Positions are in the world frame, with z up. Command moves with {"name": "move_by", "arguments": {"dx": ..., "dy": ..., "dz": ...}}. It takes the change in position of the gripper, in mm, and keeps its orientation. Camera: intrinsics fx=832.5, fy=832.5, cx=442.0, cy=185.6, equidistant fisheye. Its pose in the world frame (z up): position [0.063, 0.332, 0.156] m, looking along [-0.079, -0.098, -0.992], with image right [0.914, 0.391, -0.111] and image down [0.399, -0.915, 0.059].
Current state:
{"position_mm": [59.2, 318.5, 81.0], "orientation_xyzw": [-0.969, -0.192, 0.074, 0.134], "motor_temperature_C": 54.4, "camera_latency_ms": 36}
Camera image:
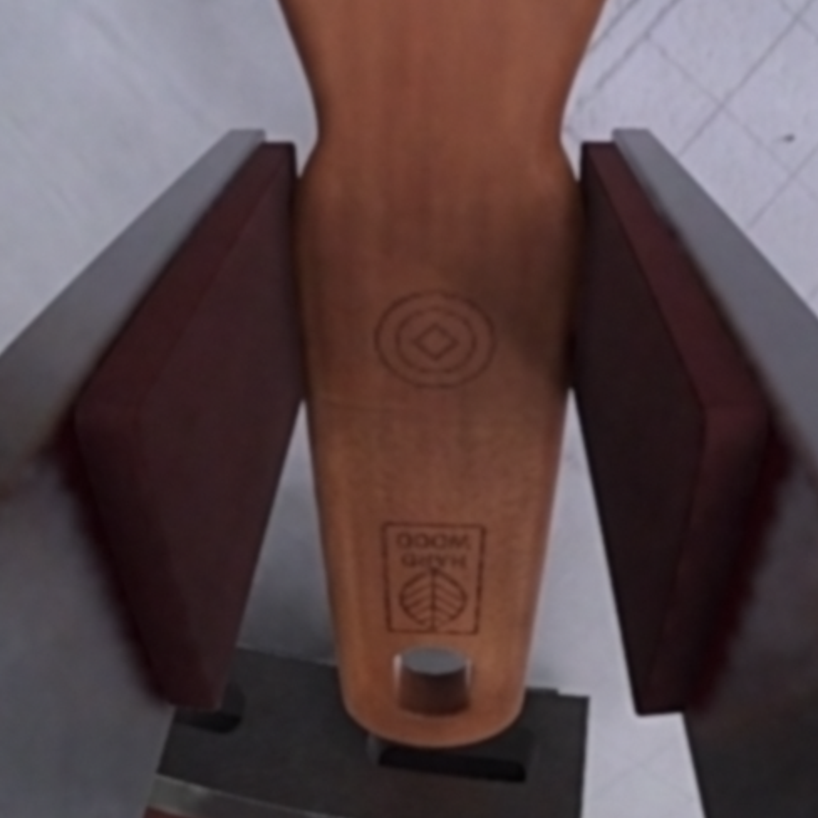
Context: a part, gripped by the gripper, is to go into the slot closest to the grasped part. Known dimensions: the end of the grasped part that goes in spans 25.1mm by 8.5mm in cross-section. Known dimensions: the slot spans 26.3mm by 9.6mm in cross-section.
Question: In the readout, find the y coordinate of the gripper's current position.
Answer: 318.5 mm
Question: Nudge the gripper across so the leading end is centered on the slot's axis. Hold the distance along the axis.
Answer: {"name": "move_by", "arguments": {"dx": 3.6, "dy": 0.2, "dz": 1.6}}
